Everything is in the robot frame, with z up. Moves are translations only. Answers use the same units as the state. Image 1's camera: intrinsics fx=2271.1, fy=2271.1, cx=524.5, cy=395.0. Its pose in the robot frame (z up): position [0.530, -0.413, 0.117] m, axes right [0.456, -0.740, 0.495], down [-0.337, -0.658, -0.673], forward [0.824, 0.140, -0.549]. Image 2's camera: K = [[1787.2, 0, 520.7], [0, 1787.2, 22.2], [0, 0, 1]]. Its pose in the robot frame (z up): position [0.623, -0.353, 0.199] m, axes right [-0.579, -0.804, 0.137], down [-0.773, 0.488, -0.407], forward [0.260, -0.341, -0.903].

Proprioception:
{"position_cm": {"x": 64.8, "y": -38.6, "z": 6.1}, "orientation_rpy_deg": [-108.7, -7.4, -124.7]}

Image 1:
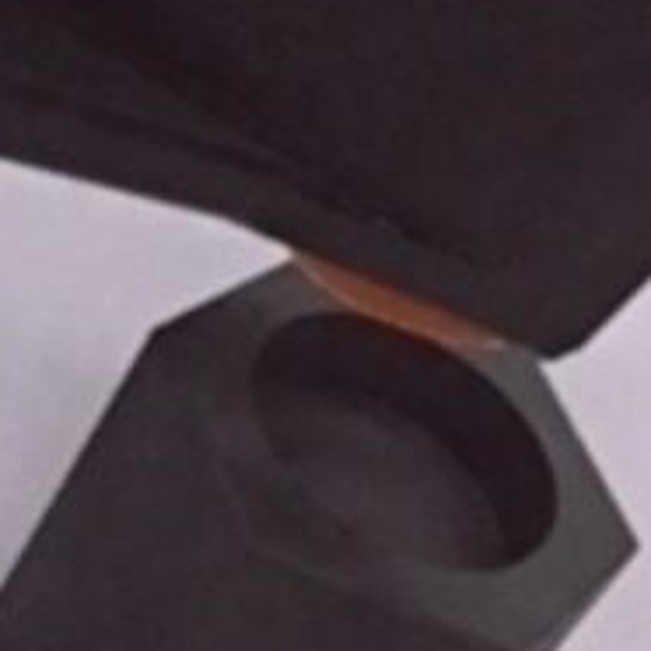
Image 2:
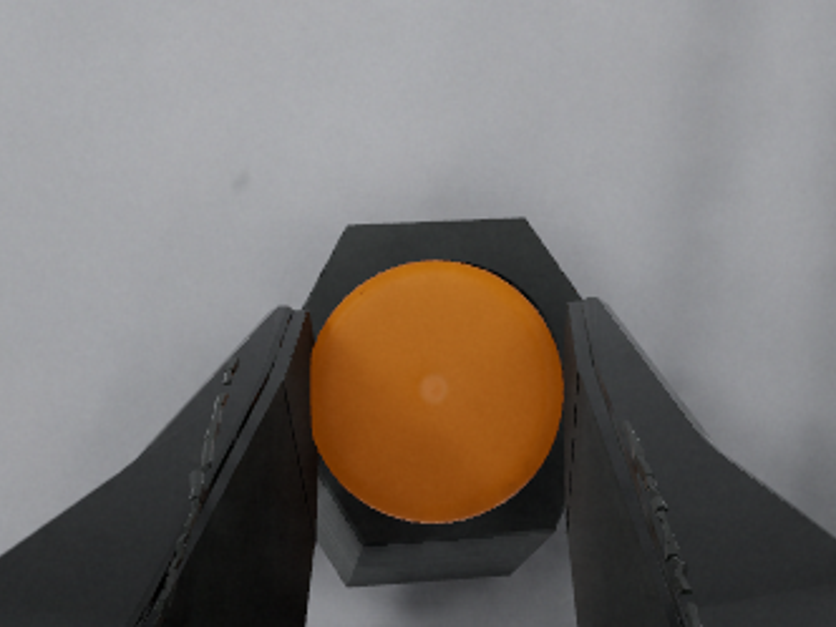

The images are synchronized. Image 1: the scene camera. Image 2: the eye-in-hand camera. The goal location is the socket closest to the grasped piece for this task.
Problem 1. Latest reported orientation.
[-108.7, -7.4, -124.7]
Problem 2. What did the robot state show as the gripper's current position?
{"x": 64.8, "y": -38.6, "z": 6.1}
